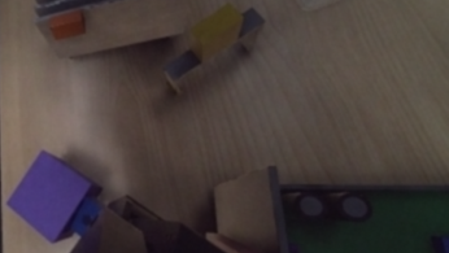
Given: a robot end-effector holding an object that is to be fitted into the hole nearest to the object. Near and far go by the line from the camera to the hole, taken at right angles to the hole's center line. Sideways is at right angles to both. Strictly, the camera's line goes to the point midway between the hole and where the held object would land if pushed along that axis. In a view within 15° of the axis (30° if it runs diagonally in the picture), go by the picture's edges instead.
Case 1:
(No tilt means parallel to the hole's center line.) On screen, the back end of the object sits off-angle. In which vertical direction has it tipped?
Down
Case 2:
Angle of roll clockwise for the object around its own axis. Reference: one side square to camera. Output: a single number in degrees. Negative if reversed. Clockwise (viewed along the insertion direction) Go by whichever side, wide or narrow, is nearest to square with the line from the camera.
-26
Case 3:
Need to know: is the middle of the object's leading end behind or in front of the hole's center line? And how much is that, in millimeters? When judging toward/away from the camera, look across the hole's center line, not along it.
Hard to tell from this view: probably between 3.0 mm in front and 14.0 mm behind. I'd look again from closer, or from another side.
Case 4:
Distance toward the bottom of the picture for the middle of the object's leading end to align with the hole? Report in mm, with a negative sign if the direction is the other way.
3.7
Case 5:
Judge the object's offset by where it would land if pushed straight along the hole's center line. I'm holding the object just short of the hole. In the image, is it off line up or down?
up
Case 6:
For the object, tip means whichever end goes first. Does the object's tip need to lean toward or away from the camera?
It needs to lean toward the camera.
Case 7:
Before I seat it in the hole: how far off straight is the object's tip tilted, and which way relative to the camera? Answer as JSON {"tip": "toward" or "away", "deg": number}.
{"tip": "away", "deg": 14}
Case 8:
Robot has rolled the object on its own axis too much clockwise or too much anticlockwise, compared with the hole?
anticlockwise
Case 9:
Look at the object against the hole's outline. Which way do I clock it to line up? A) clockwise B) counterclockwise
A
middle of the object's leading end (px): [82, 211]
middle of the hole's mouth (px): [77, 214]
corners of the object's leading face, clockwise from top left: [86, 196], [94, 196], [79, 225], [70, 227]
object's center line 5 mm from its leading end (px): [87, 215]
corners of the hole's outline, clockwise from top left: [86, 195], [92, 196], [69, 231], [61, 233]
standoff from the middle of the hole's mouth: 2.0 mm
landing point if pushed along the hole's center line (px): [80, 209]
